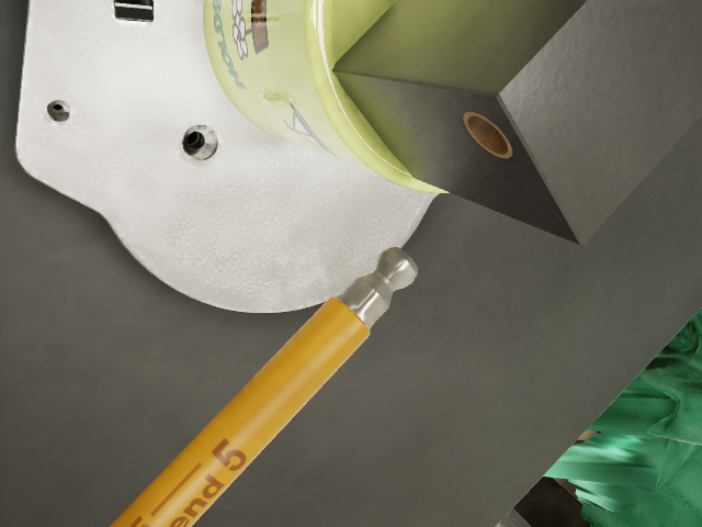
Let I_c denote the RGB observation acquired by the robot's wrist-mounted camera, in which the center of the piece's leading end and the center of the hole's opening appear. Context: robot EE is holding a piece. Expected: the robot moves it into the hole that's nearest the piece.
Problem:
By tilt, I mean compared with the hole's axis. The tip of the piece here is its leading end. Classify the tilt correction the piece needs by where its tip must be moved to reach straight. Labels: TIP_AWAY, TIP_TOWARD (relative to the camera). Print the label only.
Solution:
TIP_TOWARD

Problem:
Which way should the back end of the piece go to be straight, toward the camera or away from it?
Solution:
Away from the camera, by 5°.

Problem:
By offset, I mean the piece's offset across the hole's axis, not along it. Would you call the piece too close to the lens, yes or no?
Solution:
Yes
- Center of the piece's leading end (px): (405, 257)
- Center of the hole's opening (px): (487, 135)
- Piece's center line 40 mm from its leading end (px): (205, 469)
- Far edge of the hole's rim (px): (480, 143)
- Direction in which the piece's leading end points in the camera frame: [0.68, -0.71, 0.17]
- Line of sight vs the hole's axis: 68°
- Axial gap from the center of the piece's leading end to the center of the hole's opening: 25 mm
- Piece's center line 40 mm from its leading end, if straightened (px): (211, 464)
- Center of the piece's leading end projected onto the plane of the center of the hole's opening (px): (521, 133)
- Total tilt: 5°
